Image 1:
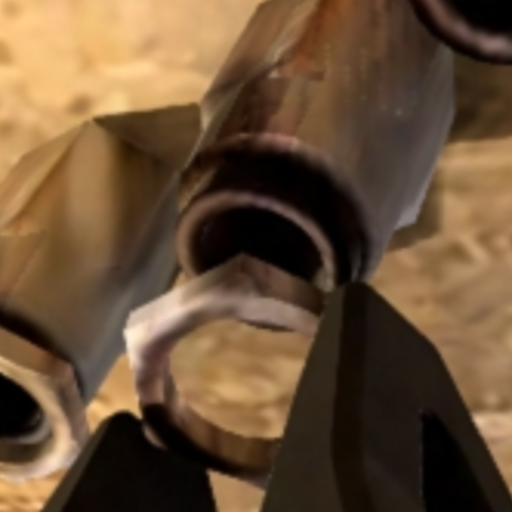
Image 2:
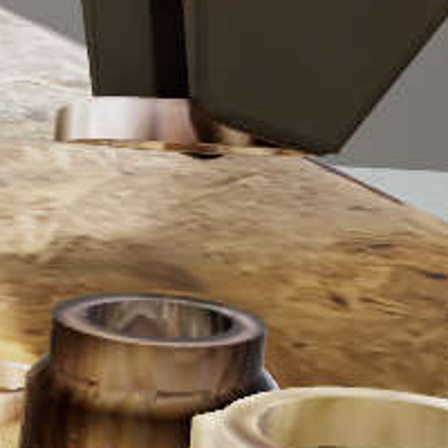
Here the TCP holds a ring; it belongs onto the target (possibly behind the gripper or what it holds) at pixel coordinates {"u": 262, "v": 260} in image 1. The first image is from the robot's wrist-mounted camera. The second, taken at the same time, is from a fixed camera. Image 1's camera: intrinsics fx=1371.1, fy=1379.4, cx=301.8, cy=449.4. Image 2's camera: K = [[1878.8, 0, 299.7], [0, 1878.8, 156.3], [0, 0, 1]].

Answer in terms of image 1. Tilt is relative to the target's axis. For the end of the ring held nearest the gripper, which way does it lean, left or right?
right
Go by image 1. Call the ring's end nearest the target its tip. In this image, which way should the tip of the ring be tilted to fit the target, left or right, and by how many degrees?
Right, 7 degrees
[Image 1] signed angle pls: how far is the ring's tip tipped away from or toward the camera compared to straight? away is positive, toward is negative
+8°
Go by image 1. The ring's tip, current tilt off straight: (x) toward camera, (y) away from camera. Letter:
y
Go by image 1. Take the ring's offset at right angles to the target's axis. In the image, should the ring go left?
Yes
